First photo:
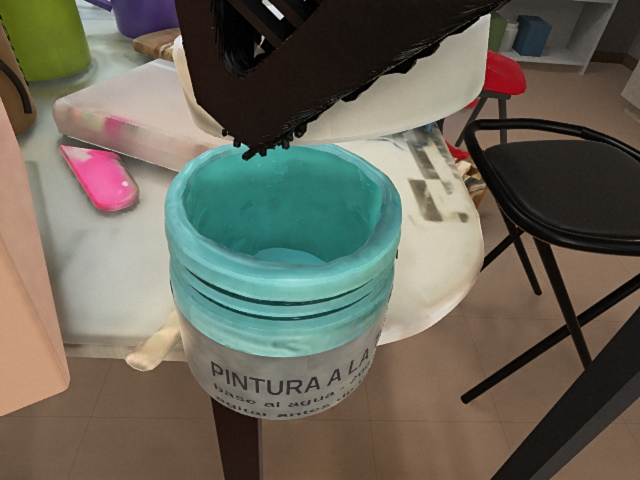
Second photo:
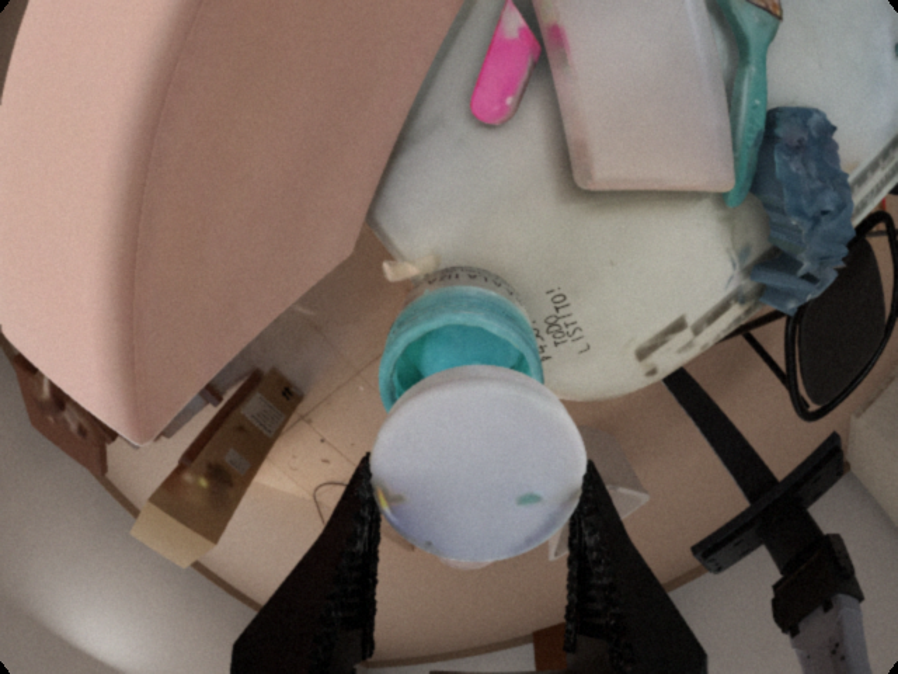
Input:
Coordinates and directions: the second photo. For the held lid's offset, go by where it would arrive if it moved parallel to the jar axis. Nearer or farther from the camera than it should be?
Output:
farther

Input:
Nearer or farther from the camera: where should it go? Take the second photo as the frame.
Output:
nearer

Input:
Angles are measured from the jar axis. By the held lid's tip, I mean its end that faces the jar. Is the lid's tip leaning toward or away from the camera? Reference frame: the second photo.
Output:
It's leaning away from the camera.

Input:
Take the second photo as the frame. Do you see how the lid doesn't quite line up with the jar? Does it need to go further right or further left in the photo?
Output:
It needs to go further left.

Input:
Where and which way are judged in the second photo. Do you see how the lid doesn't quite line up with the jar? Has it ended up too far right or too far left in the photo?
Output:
It's ended up too far right.
